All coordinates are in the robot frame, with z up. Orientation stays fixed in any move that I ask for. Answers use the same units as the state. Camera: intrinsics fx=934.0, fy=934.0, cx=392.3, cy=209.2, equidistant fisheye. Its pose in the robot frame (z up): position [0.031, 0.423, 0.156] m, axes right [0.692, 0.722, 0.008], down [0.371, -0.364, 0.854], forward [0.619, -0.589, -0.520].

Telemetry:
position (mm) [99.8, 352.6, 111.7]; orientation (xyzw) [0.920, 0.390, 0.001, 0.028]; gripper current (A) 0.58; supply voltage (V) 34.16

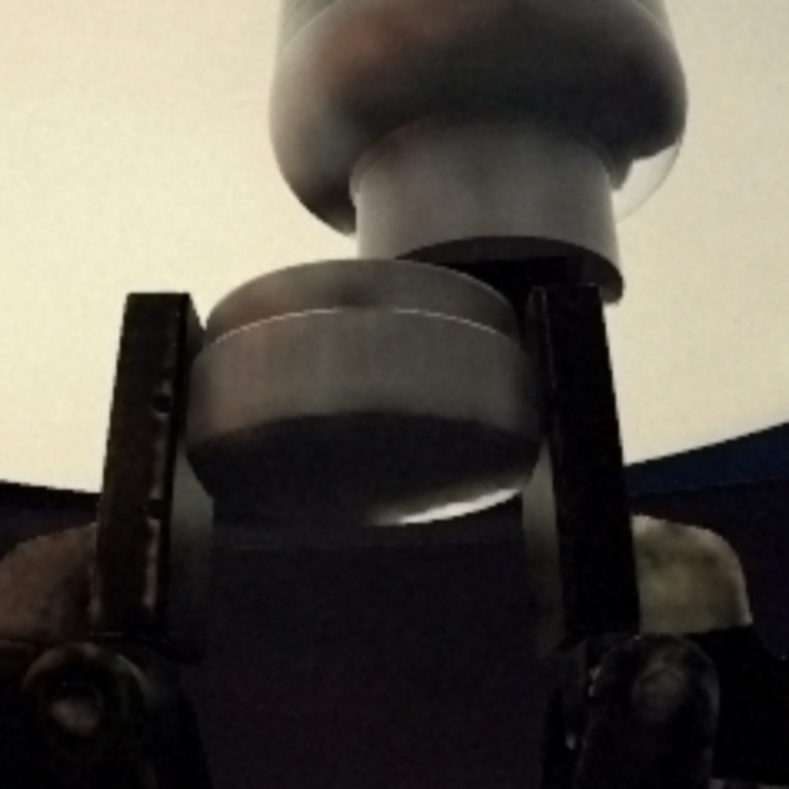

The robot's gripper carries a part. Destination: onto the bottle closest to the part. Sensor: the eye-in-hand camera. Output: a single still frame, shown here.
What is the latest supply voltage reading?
34.16 V

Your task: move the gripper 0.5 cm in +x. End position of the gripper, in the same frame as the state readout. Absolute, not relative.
[104.8, 352.6, 111.7]
